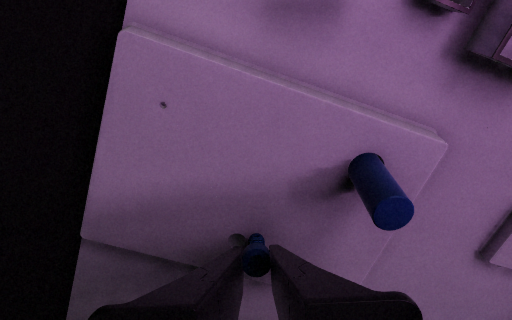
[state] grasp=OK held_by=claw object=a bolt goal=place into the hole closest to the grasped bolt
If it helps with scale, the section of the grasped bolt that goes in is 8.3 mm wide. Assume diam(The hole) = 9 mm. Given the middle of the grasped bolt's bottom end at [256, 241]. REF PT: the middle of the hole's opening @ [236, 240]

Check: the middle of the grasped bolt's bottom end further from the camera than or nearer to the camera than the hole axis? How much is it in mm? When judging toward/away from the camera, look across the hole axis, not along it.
nearer, 2 mm
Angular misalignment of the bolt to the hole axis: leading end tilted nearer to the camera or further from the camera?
further
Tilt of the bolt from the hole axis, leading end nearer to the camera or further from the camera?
further
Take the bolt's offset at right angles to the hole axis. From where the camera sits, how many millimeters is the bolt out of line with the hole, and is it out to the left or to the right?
10 mm, to the right
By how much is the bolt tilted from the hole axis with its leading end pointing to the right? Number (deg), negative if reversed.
1.1
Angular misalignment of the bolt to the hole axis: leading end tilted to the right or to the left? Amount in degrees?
right, 1.1°
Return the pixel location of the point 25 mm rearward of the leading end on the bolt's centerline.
[257, 260]
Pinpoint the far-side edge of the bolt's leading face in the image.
[256, 249]
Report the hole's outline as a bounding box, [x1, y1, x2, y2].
[227, 233, 245, 247]
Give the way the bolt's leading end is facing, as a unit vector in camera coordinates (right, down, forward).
[-0.01, -0.12, 0.99]
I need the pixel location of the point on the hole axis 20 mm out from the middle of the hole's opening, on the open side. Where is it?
[235, 268]
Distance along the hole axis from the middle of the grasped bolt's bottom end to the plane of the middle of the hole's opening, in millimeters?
3 mm
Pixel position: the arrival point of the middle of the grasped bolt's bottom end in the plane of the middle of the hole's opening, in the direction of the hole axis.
[256, 237]
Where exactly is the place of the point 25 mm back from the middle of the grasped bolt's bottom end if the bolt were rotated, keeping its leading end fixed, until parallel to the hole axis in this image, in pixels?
[258, 277]
